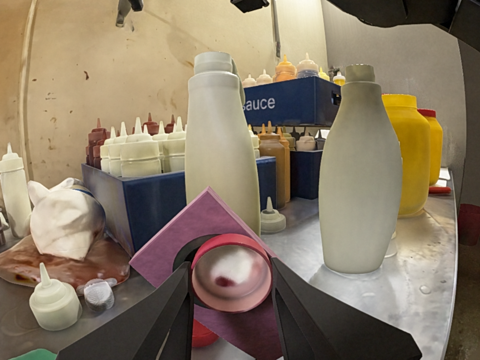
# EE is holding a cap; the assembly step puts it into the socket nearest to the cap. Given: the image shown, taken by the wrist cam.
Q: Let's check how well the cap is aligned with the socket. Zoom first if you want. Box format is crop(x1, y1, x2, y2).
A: crop(140, 170, 300, 330)
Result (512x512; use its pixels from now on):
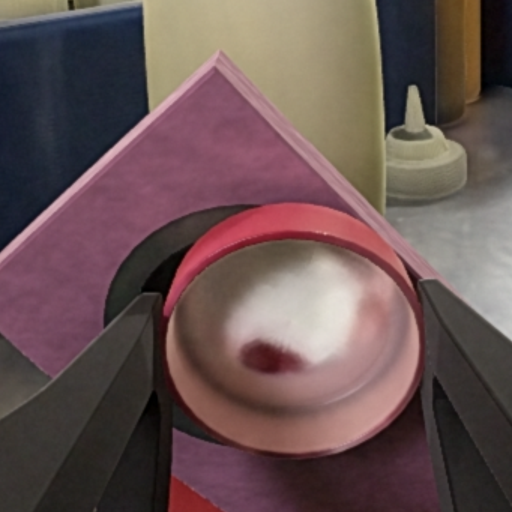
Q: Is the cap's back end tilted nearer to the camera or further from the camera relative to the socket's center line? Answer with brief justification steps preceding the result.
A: If it were straight, the cap would be seen about 31° from end-on
It's seen about 27° from end-on
Its back end leans 31 - 27 = 4° nearer to the camera, so its leading end points further from the camera
Final answer: nearer
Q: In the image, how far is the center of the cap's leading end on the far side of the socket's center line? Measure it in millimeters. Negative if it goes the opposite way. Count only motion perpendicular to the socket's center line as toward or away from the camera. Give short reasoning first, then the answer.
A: Leading end at (291, 310), socket at (250, 339)
Gap along the axis ≈ 3.4 mm
Pushed straight in, it lands at (291, 299)
Its miss has a component of 40.9 px nearer to the camera
Scale that way ≈ 5.1 px/mm
Offset = 40.9 / 5.1 = 8.0 mm
Final answer: -8.0
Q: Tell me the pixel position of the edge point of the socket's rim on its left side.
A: (131, 332)
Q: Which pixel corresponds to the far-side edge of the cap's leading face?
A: (288, 406)
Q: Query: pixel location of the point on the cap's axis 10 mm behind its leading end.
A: (292, 341)
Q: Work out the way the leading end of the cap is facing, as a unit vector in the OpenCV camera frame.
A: [-0.05, -0.11, 0.99]
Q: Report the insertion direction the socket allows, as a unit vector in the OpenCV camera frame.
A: [-0.04, -0.18, 0.98]
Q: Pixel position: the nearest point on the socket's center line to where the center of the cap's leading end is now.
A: (250, 350)
